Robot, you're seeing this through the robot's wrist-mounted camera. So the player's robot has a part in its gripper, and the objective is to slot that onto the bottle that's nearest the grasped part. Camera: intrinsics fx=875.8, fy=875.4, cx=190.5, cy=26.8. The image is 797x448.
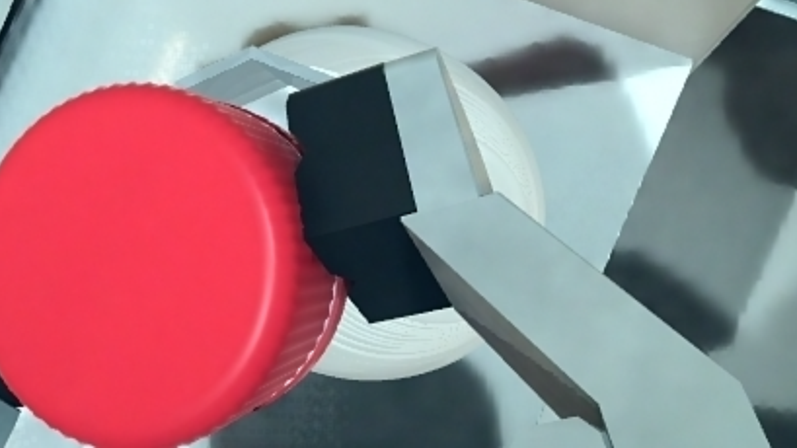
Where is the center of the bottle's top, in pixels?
(250, 161)
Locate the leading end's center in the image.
(201, 253)
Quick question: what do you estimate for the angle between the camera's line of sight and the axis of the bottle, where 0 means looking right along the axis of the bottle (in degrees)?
17
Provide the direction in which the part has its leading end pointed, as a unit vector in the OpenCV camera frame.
[0.34, 0.21, 0.91]
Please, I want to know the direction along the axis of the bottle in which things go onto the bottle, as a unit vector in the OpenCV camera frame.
[0.34, 0.23, 0.91]
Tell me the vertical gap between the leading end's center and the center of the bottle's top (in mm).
3.9
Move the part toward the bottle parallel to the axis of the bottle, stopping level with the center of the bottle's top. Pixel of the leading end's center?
(213, 253)
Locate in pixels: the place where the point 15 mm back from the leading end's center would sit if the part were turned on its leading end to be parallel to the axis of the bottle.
(146, 254)
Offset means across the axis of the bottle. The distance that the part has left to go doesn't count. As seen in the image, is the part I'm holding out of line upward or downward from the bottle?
downward
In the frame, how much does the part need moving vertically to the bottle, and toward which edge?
10.4 mm, toward the top edge
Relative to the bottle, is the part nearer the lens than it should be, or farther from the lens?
Farther
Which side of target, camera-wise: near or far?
Far.
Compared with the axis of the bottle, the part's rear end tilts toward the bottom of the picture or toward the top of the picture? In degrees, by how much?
1° down
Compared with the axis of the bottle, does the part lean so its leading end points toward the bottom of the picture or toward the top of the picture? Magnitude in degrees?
1° up
